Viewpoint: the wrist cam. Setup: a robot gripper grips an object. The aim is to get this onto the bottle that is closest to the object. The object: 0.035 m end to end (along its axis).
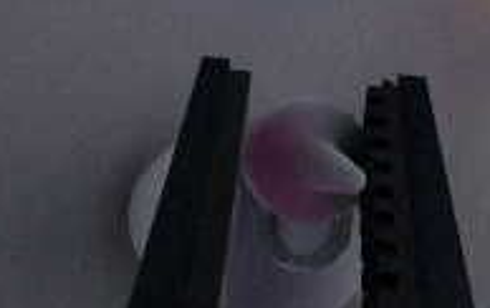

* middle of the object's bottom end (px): (298, 156)
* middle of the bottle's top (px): (310, 222)
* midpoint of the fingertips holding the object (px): (309, 109)
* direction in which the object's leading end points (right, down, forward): [-0.10, 0.14, 0.99]
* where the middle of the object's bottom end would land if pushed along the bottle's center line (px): (293, 157)
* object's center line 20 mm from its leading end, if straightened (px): (336, 144)

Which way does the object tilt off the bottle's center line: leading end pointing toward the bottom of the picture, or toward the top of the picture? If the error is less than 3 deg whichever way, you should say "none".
up

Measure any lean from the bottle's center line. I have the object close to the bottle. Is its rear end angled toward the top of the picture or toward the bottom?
Bottom

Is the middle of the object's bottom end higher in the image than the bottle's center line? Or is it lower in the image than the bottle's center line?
higher

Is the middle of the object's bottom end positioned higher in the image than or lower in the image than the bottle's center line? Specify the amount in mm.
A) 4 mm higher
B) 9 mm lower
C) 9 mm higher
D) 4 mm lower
C

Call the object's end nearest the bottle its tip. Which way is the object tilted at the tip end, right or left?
Right

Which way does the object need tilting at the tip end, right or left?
Left
